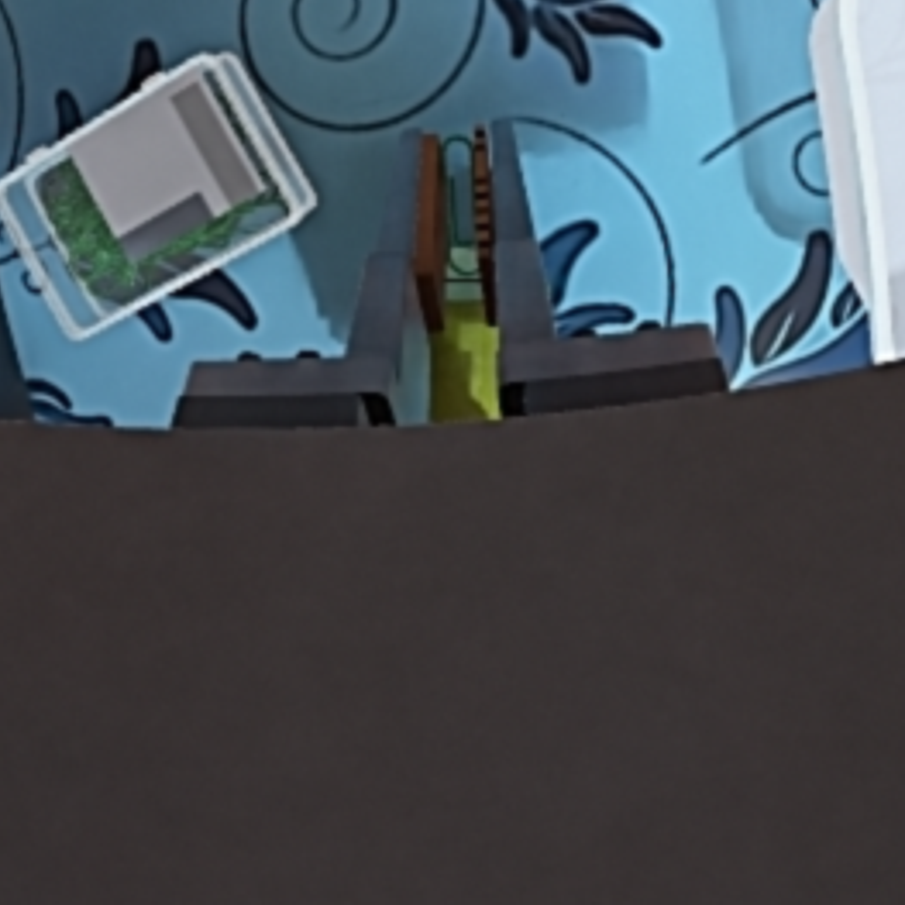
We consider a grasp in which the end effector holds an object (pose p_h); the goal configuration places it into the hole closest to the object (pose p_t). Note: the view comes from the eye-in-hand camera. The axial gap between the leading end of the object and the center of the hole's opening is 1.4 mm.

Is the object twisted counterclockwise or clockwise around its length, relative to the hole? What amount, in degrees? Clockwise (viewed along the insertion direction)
Can't tell exactly from this view: somewhere between 10.0 deg clockwise and 29.0 deg counterclockwise. A closer look or another angle would help.
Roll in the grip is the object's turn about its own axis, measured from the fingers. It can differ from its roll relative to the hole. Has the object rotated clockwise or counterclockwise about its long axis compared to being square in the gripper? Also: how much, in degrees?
Unclear from this view: probably between 22.0 deg clockwise and 18.0 deg counterclockwise. I'd look again from closer, or from another side.
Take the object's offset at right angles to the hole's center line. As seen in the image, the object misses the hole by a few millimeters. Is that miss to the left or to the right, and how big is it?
To the right, 2 mm
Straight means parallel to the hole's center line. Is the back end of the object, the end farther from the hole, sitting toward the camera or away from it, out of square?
Toward the camera
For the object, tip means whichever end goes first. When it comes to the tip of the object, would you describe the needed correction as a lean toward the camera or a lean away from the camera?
Toward
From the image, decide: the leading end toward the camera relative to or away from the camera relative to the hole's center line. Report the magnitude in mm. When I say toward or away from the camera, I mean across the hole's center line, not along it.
Hard to tell from this view: probably between 11 mm toward and 1 mm away. A closer look or another angle would help.
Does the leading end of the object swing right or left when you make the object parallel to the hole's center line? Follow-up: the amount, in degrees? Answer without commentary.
left, 3.3 deg
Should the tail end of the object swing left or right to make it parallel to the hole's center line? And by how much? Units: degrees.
right, 3.3 deg
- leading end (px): [467, 276]
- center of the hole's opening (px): [458, 280]
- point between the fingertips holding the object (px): [461, 159]
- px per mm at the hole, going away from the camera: 1.3
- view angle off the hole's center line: 74.5 deg
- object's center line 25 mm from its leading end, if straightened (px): [468, 153]
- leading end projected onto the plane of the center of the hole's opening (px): [467, 283]
